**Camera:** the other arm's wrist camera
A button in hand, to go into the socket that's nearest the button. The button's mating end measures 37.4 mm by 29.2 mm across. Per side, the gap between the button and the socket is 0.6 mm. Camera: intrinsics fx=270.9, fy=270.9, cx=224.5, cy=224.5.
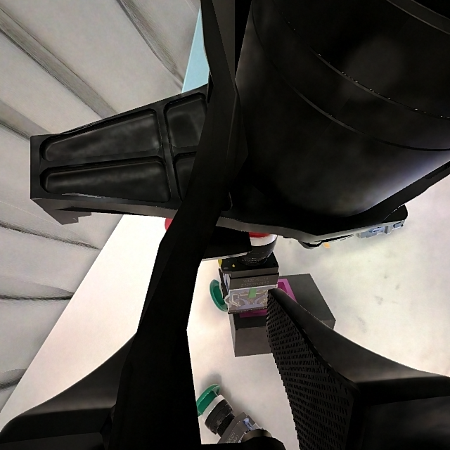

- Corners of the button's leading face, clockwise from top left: (220, 282), (261, 277), (273, 308), (227, 314)
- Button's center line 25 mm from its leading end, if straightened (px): (246, 268)
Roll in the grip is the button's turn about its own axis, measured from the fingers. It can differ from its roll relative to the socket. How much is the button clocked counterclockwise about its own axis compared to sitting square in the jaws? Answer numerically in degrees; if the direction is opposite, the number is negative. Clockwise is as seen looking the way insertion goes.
-4.5
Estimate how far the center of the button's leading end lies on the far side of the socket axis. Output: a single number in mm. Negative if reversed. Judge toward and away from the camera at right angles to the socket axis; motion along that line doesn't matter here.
-15
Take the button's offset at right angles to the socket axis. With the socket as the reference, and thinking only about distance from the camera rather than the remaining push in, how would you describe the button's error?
Closer to the camera than the target
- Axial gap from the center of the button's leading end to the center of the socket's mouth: 15 mm
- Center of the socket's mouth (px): (265, 296)
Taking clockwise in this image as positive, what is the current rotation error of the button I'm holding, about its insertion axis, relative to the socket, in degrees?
-4.3°
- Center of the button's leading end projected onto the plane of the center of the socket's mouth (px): (245, 309)
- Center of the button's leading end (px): (245, 294)
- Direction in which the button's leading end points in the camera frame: [-0.04, 0.81, 0.59]
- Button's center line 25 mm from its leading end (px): (248, 270)
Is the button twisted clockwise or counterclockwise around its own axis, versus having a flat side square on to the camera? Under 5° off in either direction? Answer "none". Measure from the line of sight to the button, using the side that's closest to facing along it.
Counterclockwise
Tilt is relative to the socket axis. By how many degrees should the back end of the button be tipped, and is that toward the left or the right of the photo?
3.7°, toward the left.
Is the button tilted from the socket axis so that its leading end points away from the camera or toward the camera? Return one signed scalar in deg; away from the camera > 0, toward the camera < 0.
+4.4
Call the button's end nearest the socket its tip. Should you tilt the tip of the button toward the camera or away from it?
toward
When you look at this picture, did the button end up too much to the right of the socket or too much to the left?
left
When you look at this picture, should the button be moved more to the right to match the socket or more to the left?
right
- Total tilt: 5.8°
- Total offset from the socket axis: 21 mm
